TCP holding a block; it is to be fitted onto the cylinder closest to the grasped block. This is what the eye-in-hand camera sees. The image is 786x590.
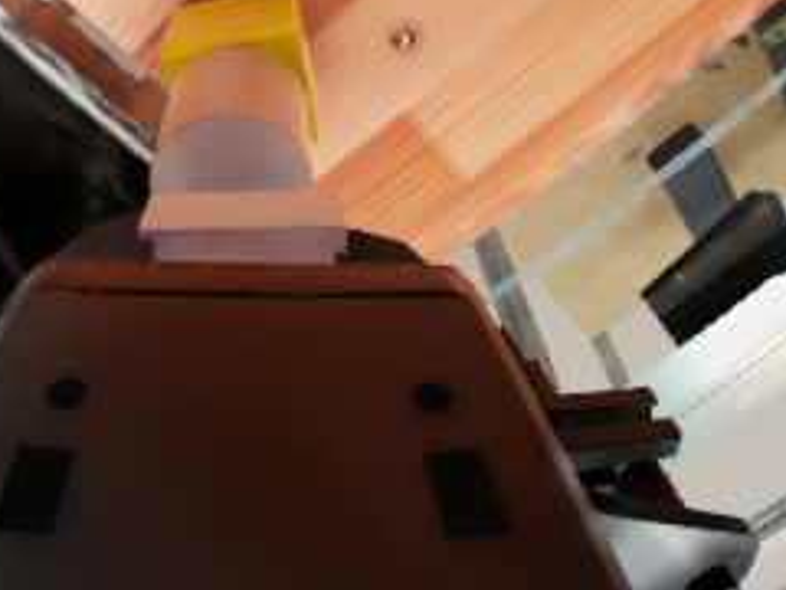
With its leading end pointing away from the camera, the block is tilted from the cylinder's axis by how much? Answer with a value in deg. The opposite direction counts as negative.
13

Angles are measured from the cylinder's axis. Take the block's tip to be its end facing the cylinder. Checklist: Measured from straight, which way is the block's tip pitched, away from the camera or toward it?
The tip is pitched 13° away from the camera.

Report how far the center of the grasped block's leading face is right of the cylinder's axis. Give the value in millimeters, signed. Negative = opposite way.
3.5

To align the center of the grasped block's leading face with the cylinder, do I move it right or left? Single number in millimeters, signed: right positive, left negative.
-3.5

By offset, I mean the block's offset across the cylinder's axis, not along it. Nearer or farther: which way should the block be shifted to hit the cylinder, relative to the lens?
Nearer

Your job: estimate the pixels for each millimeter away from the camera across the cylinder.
4.8

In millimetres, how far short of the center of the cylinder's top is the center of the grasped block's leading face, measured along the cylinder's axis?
13.6 mm

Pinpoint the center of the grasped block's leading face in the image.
[246, 273]

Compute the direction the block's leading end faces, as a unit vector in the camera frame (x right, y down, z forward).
[-0.01, -0.33, 0.94]

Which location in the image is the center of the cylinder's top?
[230, 188]

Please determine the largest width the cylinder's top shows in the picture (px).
165 px

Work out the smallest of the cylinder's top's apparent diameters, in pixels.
138 px

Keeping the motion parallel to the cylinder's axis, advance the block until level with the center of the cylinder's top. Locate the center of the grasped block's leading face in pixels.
[248, 224]

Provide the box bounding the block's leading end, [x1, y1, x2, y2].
[149, 187, 338, 348]

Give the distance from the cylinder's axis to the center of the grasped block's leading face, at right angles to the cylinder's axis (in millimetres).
8.4 mm

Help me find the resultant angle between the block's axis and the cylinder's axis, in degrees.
13 degrees
